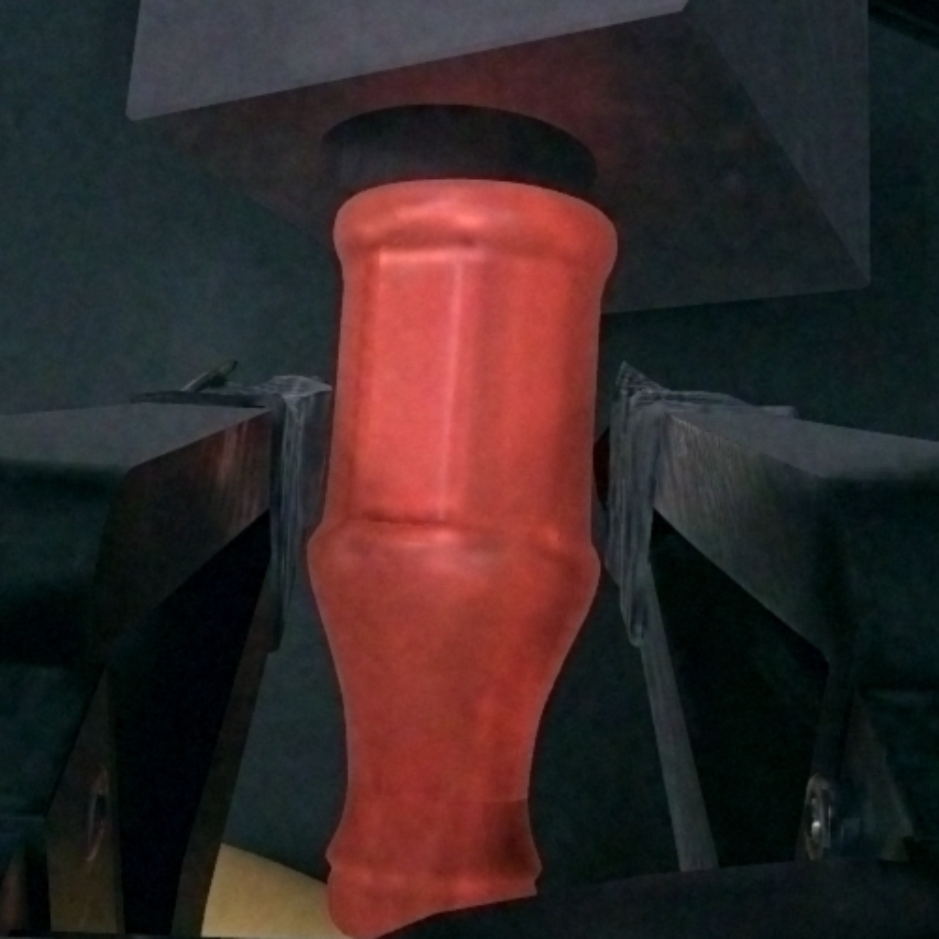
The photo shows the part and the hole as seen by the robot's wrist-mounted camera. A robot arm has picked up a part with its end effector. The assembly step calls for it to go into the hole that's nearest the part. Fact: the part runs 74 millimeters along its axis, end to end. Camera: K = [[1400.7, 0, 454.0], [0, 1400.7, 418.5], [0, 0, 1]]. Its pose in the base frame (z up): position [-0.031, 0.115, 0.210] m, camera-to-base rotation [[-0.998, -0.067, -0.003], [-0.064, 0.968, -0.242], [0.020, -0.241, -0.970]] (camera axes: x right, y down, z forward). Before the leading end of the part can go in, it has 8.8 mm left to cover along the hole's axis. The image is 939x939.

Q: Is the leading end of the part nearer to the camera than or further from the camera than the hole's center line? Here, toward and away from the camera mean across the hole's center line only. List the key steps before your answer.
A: Leading end at [477, 216], hole at [457, 165]
Gap along the axis ≈ 8.8 mm
Pushed straight in, it lands at [481, 141]
Its miss has a component of 25.9 px nearer to the camera
Scale that way ≈ 3.82 px/mm
Offset = 25.9 / 3.82 = 6.8 mm
Answer: nearer

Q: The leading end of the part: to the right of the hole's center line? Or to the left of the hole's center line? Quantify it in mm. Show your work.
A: Leading end at [477, 216], hole at [457, 165]
Gap along the axis ≈ 8.8 mm
Pushed straight in, it lands at [481, 141]
Its miss has a component of 23.2 px to the right
Scale that way ≈ 8.96 px/mm
Offset = 23.2 / 8.96 = 2.6 mm
Answer: 2.6 mm right

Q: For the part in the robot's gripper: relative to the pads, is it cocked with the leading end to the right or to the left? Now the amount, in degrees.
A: 0 degrees

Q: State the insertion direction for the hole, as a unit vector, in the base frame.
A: [0.00, -1.00, 0.00]

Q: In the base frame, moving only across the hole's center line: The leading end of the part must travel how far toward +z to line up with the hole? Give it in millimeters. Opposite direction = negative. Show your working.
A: Move to the right ≈ -2.6 mm, along [-1.00, 0.00, 0.00]
Move further from the camera ≈ 6.8 mm, along [0.00, 0.00, -1.00]
z: -2.6 × 0.0 + 6.8 × -1.0 = -6.8 mm
Answer: -6.8

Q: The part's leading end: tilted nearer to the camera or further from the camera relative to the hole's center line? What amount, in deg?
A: 6 degrees nearer

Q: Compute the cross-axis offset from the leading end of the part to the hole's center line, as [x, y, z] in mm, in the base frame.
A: [2.6, 0.0, -6.8]

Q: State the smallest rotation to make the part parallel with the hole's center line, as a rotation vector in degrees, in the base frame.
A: [6, 0, 0]
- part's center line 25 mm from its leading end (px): [462, 446]
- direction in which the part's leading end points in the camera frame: [0.06, -0.99, 0.15]
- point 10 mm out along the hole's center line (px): [451, 247]
